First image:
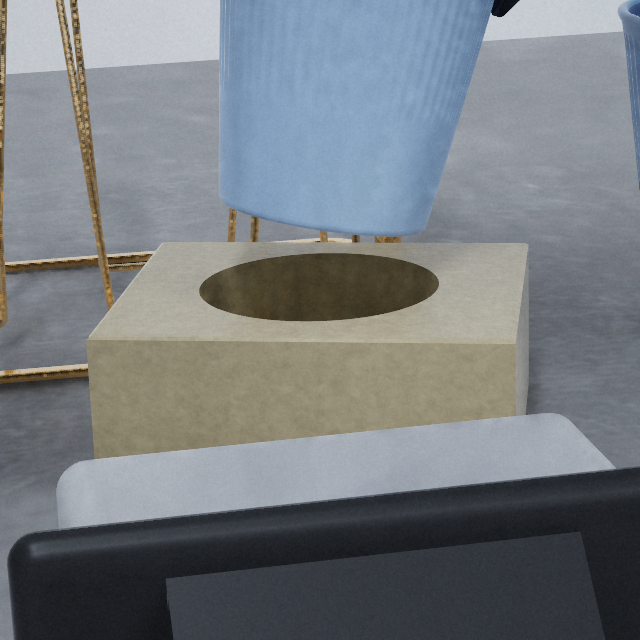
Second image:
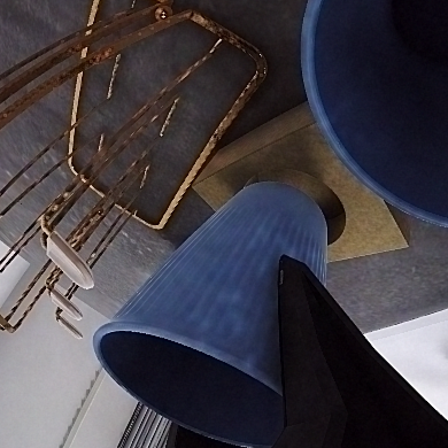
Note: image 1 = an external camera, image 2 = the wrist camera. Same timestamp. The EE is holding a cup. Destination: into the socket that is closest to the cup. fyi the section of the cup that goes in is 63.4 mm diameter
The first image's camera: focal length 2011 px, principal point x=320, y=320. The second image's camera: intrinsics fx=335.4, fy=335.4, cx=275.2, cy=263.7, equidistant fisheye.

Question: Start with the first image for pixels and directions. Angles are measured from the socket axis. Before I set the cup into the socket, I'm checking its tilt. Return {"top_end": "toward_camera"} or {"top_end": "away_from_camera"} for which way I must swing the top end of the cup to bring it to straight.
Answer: {"top_end": "toward_camera"}
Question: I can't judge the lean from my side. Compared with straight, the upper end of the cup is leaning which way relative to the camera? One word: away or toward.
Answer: away
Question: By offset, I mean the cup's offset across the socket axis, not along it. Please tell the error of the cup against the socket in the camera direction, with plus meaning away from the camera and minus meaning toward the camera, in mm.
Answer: +6.4 mm
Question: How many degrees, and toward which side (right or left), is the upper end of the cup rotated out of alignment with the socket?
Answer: 10° to the right
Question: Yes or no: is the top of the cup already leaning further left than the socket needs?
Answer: no
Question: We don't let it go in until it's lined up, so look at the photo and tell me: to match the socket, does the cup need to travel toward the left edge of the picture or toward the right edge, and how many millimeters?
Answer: Toward the left edge, 1.4 mm
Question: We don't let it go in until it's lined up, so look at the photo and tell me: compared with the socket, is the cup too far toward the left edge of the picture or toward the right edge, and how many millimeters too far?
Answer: Toward the right edge, 1.4 mm
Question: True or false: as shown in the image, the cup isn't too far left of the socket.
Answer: True
